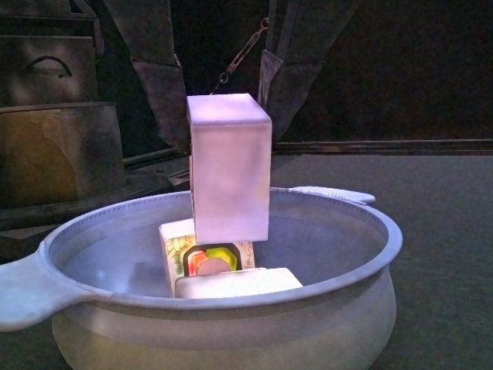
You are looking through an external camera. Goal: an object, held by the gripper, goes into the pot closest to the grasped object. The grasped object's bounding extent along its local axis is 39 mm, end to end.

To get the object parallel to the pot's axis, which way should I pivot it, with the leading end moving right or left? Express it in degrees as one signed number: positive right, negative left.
3
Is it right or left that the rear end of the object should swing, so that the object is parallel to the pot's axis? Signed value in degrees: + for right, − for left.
-3
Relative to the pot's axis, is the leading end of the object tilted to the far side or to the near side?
Far side
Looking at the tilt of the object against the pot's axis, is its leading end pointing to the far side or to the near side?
Far side
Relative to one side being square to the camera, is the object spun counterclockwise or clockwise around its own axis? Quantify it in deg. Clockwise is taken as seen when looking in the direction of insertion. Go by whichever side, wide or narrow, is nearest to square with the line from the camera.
7° counterclockwise
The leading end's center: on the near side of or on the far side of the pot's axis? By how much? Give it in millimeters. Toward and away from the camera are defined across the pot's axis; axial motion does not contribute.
5.5 mm to the near side
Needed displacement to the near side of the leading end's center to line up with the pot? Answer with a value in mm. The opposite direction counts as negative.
-5.5
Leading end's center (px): (224, 215)
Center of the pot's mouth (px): (214, 224)
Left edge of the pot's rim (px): (60, 234)
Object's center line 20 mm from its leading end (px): (224, 162)
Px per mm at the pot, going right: 2.8
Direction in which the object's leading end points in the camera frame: [0.03, 0.93, 0.36]
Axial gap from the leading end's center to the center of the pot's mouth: 4.4 mm
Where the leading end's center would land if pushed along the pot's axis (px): (225, 228)
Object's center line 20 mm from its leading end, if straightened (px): (220, 158)
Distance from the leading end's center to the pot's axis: 6.6 mm
